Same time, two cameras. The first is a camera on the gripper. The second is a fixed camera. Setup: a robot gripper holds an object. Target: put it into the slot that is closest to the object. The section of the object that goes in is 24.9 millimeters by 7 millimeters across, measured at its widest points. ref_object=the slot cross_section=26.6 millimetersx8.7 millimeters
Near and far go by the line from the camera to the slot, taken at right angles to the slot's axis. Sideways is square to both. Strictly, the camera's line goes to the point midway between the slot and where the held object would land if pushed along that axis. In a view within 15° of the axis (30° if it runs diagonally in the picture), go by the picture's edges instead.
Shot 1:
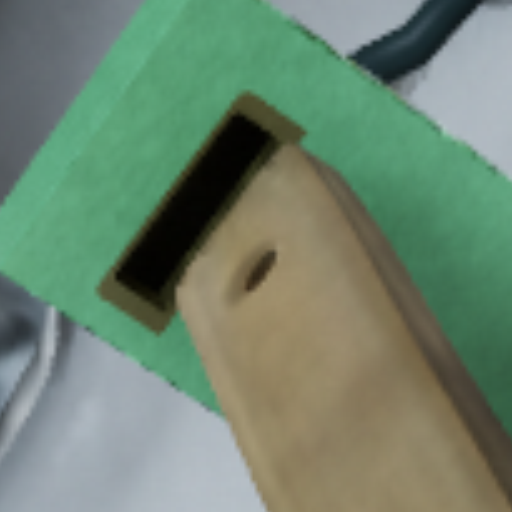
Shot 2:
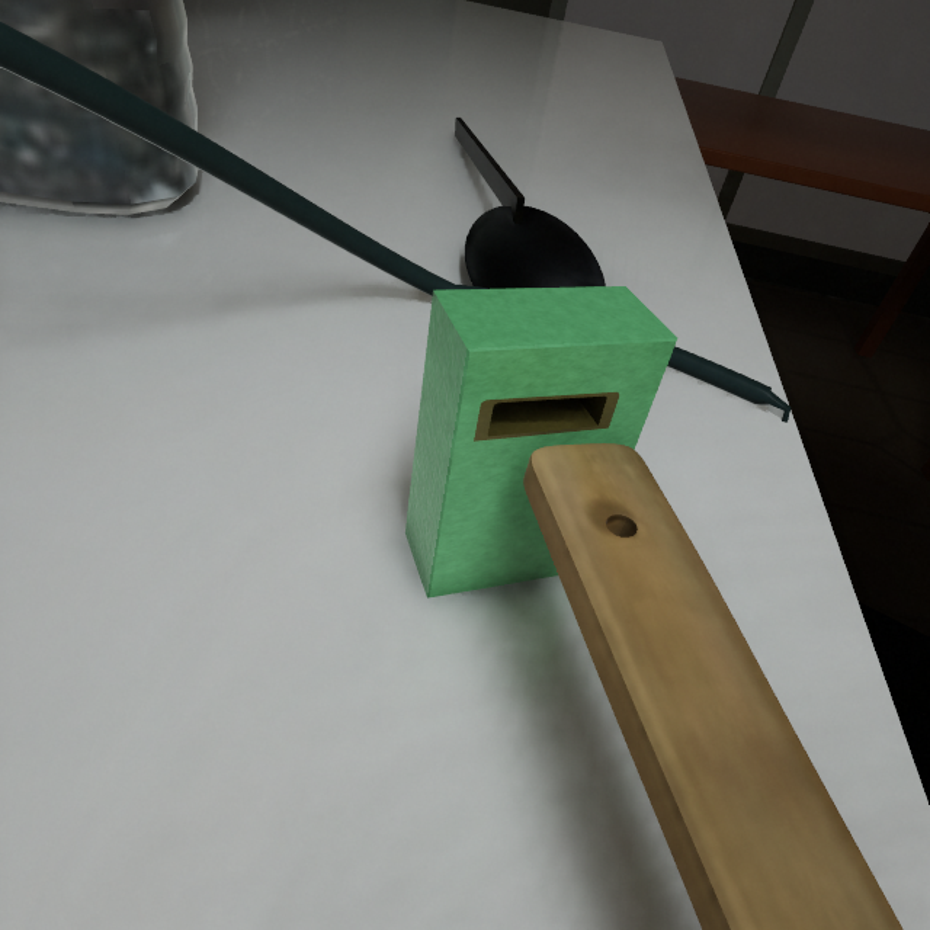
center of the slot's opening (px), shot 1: [199, 212]
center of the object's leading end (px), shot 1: [247, 223]
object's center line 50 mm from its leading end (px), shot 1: [329, 378]
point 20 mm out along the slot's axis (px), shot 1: [221, 249]
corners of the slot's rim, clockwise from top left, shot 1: [233, 107], [288, 145], [166, 314], [112, 278]
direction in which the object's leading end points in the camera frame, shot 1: [-0.15, -0.41, 0.90]
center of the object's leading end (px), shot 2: [575, 453]
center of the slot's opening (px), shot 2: [548, 415]
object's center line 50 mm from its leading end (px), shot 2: [681, 672]
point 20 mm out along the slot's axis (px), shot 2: [589, 477]
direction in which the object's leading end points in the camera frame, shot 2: [-0.23, -0.71, 0.66]
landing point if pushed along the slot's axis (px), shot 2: [558, 427]
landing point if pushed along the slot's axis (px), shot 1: [237, 207]

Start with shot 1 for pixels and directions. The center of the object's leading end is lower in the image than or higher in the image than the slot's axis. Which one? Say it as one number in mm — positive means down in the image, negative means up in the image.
-0.4

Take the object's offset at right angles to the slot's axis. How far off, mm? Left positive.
-4.8 mm

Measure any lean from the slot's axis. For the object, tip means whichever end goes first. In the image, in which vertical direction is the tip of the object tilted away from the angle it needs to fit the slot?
Up

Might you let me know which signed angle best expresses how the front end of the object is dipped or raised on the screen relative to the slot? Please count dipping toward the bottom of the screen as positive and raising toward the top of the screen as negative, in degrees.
-6°

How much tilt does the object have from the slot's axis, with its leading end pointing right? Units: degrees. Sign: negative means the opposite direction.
-1

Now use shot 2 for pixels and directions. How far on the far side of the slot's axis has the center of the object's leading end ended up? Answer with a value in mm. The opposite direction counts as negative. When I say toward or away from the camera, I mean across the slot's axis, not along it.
4.8

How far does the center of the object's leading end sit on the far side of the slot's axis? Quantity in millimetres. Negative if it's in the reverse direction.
4.8
